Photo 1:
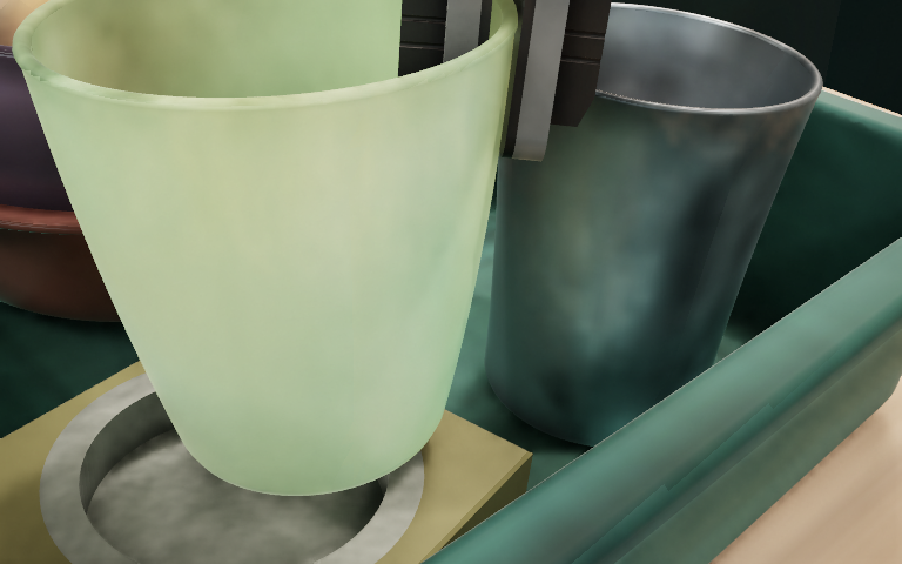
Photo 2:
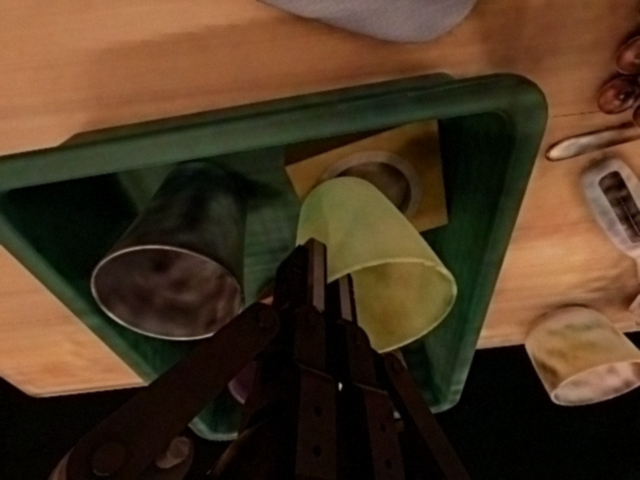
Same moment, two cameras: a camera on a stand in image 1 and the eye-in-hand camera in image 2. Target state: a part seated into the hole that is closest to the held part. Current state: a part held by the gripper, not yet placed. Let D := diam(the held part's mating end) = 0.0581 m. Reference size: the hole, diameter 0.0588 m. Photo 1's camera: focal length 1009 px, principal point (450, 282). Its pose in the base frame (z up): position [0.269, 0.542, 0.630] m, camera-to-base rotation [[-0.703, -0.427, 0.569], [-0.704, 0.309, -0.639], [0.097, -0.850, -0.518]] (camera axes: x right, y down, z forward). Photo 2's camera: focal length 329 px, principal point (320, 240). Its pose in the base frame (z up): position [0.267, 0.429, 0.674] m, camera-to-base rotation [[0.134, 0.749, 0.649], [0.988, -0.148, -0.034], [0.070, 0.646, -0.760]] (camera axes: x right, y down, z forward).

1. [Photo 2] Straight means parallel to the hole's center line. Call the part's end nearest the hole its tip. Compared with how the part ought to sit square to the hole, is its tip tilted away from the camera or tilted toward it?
Toward it

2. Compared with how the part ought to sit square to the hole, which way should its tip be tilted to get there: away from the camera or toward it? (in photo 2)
Away from the camera

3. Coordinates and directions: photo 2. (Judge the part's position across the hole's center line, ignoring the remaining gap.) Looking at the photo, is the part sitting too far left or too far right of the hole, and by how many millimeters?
Too far left, 18.1 mm

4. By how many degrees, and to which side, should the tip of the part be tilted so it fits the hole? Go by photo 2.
4.1° to the right

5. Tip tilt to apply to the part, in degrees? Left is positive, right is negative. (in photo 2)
-4.1°
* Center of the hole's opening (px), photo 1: (238, 463)
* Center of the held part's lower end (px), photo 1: (314, 409)
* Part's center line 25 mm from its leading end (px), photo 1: (303, 306)
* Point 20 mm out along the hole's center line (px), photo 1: (237, 382)
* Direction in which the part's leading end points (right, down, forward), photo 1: [0.01, 0.85, 0.53]
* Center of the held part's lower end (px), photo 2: (340, 209)
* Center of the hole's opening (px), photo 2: (367, 201)
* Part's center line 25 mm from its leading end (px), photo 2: (349, 235)
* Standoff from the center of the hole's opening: 4.7 mm
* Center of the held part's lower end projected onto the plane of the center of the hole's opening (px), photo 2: (339, 205)
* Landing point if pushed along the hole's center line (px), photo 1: (313, 426)
